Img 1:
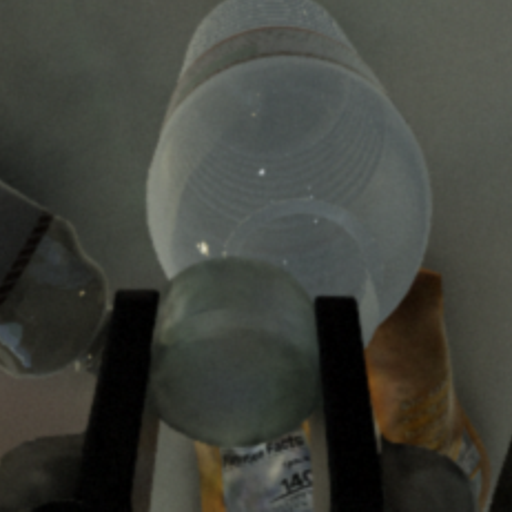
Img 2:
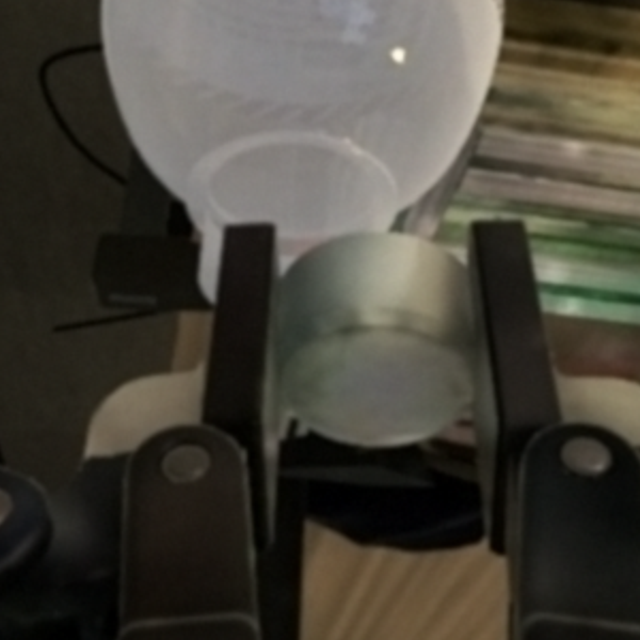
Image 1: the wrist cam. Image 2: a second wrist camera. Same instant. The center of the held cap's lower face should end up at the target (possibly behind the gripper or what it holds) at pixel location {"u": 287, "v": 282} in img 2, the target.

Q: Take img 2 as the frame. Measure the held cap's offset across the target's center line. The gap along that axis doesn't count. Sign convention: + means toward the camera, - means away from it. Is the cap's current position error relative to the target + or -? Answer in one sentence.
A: The error is +.
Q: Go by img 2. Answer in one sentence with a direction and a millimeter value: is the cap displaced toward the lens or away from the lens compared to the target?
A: It is displaced 1 mm toward the lens.
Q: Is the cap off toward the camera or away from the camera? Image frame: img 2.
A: toward the camera
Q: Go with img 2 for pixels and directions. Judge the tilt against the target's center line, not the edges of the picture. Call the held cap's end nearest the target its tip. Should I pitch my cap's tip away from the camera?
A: No.
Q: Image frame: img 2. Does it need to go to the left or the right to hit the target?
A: left
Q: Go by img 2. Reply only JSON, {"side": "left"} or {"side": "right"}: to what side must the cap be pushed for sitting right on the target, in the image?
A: {"side": "left"}
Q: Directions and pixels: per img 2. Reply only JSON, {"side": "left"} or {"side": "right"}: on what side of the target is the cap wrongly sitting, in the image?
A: {"side": "right"}
